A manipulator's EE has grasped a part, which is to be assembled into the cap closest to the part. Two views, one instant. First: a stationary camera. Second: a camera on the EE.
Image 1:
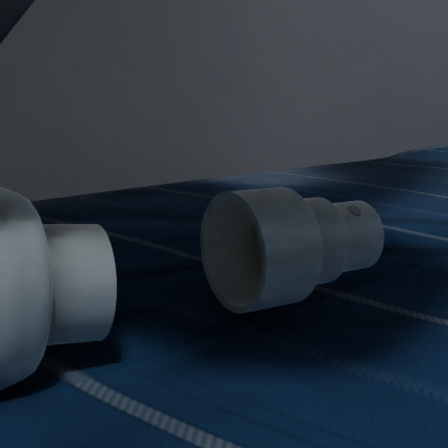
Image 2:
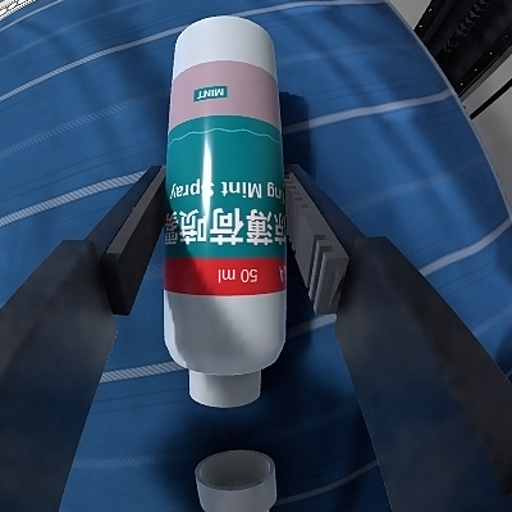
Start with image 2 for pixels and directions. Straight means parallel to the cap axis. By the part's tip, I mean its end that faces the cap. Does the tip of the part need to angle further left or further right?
Further right
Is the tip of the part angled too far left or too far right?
Too far left
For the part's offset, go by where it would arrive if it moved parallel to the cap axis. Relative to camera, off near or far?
Far
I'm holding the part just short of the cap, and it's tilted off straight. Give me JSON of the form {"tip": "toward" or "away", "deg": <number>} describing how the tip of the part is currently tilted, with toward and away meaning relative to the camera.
{"tip": "away", "deg": 5}
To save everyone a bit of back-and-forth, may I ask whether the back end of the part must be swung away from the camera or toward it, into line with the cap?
Away
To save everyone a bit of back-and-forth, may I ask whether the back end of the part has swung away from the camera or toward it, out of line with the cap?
Toward
